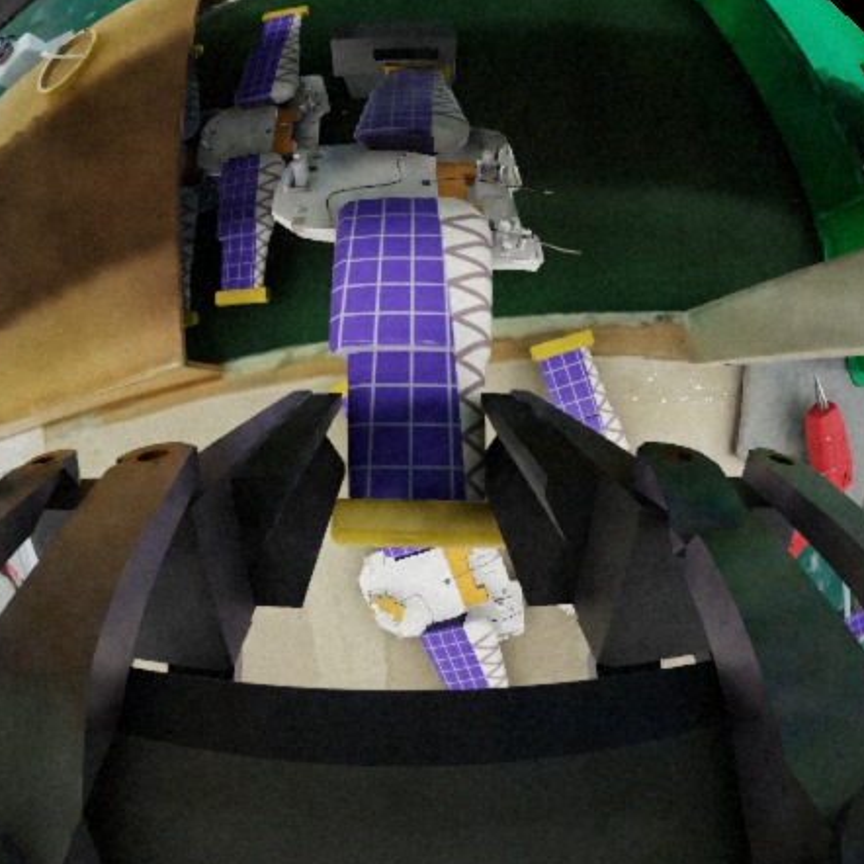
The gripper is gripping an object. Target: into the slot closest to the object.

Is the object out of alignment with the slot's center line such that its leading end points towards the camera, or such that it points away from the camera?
away
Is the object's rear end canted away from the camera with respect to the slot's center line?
no
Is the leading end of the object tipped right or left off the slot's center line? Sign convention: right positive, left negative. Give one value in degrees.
3
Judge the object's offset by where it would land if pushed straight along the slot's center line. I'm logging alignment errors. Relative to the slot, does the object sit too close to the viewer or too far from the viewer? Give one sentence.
It sits too far from the viewer.
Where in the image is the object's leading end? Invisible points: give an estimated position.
[416, 67]
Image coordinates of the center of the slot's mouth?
[406, 53]
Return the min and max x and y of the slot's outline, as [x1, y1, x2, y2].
[373, 48, 439, 60]
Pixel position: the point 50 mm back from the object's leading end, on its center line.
[417, 91]
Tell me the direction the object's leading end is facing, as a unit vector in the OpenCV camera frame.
[0.01, -0.95, 0.31]
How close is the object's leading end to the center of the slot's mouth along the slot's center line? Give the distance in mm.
Hard to tell from this far: about 4 to 38 mm. A closer look would help.
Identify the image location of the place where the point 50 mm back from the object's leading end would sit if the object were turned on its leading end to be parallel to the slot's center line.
[424, 100]
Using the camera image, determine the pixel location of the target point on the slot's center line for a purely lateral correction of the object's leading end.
[407, 60]
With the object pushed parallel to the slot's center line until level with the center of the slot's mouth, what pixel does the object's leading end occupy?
[415, 61]
